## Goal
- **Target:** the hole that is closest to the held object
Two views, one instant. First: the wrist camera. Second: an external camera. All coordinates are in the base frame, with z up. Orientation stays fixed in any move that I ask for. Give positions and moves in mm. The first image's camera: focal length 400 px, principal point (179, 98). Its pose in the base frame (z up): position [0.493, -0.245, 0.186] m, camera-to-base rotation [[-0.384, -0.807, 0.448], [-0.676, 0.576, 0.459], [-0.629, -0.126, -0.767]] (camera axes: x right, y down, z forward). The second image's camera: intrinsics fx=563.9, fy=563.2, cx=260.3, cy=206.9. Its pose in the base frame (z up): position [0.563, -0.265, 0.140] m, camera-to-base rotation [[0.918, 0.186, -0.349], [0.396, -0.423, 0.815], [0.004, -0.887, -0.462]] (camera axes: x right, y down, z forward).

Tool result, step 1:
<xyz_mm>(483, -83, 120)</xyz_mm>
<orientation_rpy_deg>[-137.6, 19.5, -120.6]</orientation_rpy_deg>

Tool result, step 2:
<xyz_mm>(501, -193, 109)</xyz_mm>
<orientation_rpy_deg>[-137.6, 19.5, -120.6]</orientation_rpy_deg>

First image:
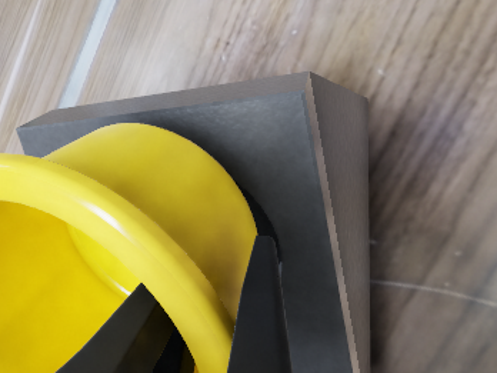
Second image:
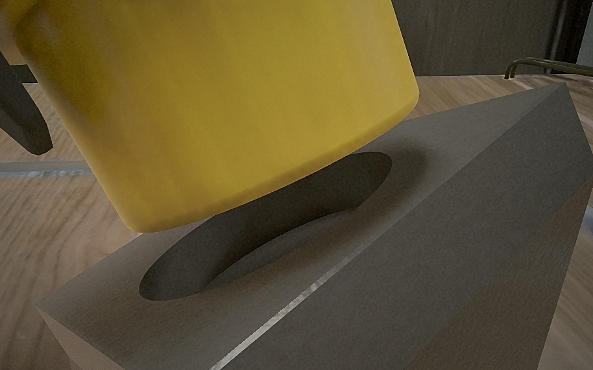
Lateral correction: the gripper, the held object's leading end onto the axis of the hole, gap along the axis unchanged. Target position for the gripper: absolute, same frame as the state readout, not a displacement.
(487, -183, 101)

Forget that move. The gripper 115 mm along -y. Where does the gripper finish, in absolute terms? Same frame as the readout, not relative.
(501, -308, 109)

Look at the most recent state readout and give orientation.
[-137.6, 19.5, -120.6]
